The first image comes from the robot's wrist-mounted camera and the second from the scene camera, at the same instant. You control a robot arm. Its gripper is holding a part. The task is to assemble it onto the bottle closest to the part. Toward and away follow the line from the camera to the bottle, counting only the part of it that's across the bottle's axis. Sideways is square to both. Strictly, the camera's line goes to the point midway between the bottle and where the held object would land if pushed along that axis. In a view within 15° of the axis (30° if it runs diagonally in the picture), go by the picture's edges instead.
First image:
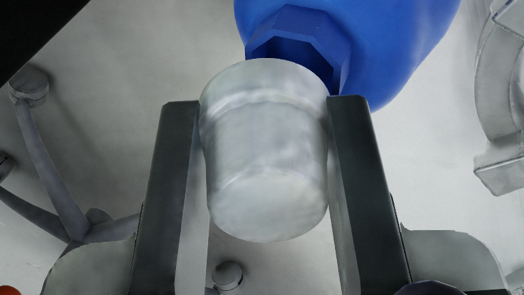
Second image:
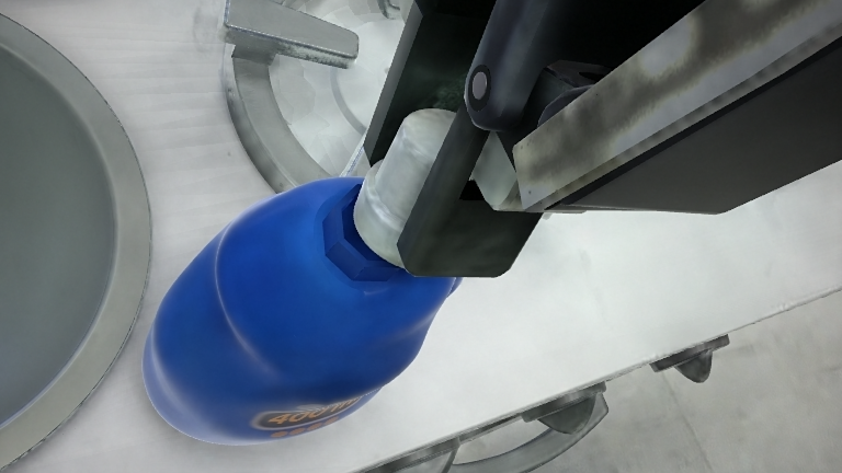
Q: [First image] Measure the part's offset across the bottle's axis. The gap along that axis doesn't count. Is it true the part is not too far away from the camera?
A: No
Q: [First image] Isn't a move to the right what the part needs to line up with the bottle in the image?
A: Yes
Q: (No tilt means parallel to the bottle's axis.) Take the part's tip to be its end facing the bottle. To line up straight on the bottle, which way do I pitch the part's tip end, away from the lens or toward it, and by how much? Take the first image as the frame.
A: Toward the lens, 8°
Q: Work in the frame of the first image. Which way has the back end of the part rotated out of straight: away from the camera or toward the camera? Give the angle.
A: Toward the camera, 8°
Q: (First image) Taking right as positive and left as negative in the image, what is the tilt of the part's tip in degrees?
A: -20°
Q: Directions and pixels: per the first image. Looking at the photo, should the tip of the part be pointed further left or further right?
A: It should be pointed further right.
